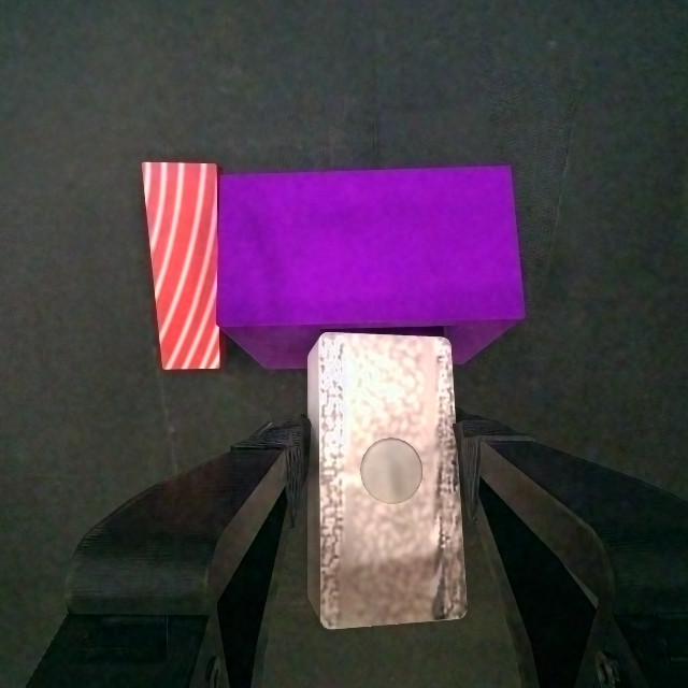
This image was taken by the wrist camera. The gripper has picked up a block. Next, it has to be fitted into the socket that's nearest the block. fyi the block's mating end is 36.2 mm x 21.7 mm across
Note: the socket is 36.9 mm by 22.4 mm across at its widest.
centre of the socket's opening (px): (386,336)
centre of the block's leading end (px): (375,343)
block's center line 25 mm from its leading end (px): (377,432)
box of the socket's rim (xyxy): [319, 325, 459, 345]
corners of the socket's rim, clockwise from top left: (319,329), (459,325), (444,342), (324,345)
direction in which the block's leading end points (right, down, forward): [-0.01, -0.97, 0.22]
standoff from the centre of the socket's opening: 2 mm
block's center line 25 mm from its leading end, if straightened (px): (379,432)
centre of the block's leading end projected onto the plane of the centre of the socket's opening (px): (375,336)
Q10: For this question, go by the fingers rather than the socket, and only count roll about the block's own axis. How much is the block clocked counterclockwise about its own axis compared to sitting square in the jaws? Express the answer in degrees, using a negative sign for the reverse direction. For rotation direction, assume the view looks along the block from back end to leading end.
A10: -12.5
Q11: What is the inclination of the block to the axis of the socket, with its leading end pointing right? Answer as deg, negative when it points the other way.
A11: 0.7
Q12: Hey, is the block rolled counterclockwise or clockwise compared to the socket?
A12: clockwise
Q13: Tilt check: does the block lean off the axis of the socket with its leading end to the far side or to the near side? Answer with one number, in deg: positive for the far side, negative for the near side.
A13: 1.4
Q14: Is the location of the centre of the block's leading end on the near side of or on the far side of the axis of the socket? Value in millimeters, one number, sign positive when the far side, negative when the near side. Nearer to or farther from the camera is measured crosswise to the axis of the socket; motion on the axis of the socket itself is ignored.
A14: 0
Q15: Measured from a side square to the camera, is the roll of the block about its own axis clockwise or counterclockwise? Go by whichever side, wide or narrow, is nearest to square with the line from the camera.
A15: clockwise
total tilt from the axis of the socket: 1.6°
